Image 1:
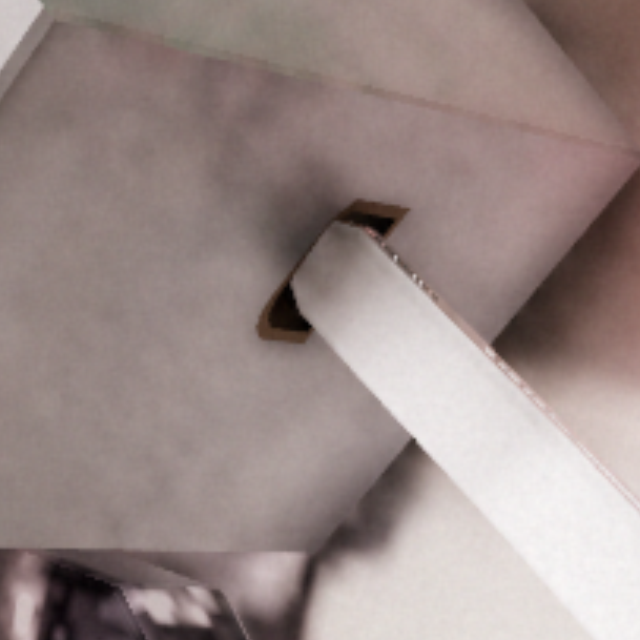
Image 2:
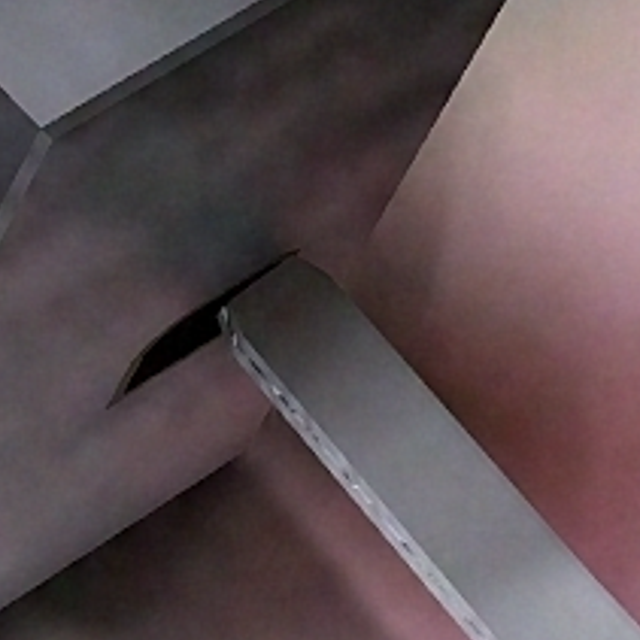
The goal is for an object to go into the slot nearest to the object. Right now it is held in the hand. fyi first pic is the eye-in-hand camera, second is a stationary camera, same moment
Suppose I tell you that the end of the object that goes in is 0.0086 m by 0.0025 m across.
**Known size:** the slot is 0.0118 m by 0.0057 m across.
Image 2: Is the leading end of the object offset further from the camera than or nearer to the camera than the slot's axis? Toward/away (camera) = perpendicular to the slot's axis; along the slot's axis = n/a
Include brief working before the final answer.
Image 2: leading end at [255, 283], slot at [206, 324]
Image 1: leading end at [317, 252], slot at [325, 272]
Let g be the gap along the axis, d the offset away from image 2's camera, and s the offset to the right in image 2
s ≈ 3.7 mm
In image 2 it looks 0.3 mm out along the axis: 0.97 g + 0.25 d = 0.3
In image 1 it looks 0.4 mm across the axis (right is positive): 0.94 d + 0.34 s = 0.4
Solving: g = 0.5 mm, d = -0.9 mm
=> Nearer

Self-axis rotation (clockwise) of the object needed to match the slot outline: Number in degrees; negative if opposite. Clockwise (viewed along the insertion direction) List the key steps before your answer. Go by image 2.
Across its leading end, its midline runs from [215, 312] to [294, 253]
Matched to the slot, that would run from [215, 313] to [295, 253]
So it's rolled about 1° clockwise
=> -1

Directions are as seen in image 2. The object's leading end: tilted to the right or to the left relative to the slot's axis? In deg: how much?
Right, 3°

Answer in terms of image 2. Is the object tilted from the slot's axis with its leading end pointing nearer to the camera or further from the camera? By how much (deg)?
Nearer, 9°

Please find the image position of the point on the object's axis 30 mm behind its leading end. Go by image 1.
[589, 538]

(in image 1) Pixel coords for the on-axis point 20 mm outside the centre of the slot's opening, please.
[465, 471]

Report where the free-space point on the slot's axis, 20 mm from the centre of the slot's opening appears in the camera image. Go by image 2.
[445, 569]

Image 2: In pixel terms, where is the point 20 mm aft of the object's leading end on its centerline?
[489, 544]

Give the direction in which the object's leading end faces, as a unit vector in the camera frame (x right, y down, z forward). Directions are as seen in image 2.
[-0.67, -0.74, 0.10]

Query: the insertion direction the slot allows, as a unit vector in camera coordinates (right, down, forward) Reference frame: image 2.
[-0.68, -0.69, 0.25]

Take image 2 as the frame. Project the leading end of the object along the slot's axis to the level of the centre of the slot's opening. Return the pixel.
[249, 276]

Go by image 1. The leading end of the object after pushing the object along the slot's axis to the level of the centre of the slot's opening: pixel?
[313, 246]
